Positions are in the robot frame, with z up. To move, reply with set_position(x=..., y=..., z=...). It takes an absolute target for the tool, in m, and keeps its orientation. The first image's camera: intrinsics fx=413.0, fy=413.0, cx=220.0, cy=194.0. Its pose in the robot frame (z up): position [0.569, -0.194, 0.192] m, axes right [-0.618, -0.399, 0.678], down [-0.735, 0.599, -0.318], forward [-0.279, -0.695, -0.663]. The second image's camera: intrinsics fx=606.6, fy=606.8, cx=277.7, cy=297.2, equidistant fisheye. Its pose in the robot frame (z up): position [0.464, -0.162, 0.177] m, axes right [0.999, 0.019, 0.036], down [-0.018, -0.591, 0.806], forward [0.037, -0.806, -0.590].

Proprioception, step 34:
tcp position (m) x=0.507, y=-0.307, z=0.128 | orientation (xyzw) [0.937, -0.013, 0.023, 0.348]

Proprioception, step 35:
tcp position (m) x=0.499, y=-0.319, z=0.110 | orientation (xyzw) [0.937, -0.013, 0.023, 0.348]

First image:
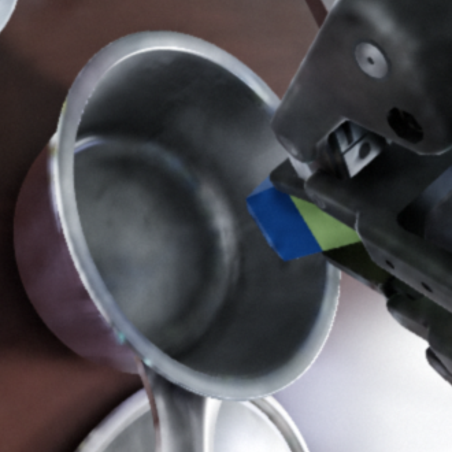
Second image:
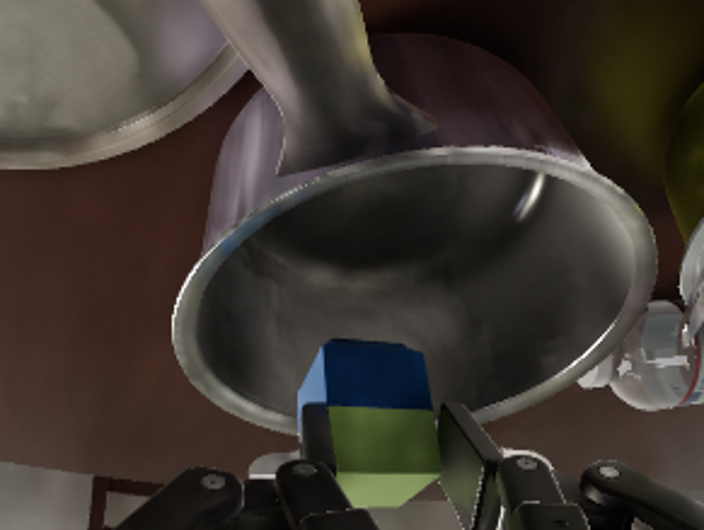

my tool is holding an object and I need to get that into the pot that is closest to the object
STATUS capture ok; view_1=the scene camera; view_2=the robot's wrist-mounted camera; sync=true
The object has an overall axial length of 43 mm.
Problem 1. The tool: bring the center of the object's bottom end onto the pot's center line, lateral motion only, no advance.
set_position(x=0.519, y=-0.309, z=0.110)

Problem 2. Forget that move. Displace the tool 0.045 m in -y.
set_position(x=0.499, y=-0.364, z=0.110)
